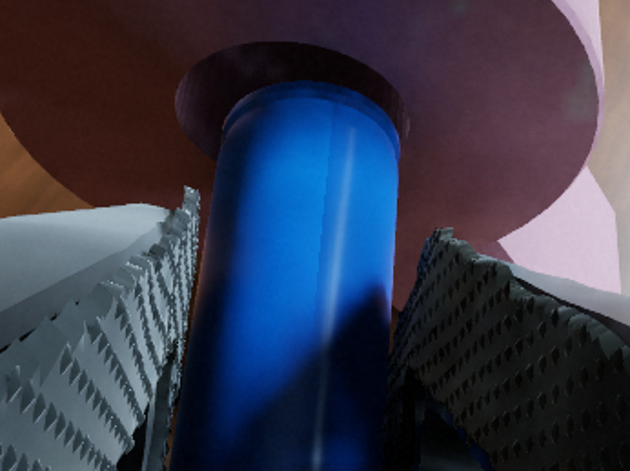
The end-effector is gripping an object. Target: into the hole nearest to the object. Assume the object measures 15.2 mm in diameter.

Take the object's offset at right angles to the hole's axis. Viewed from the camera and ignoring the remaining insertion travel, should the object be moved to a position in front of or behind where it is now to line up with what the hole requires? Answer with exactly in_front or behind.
in_front
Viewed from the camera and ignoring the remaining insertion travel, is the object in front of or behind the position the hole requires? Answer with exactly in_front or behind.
behind
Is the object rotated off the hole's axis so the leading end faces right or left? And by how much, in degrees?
1 deg left
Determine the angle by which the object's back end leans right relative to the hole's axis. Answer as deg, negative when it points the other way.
1
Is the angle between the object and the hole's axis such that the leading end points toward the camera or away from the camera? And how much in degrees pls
5 deg away
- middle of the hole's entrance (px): (292, 119)
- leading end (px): (311, 141)
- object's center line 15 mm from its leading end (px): (295, 289)
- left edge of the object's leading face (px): (221, 131)
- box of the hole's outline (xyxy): [175, 41, 409, 186]
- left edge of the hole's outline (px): (174, 103)
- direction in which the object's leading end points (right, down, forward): [0.04, -0.74, 0.68]
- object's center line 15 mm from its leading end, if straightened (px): (290, 297)
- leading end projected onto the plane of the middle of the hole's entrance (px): (312, 128)
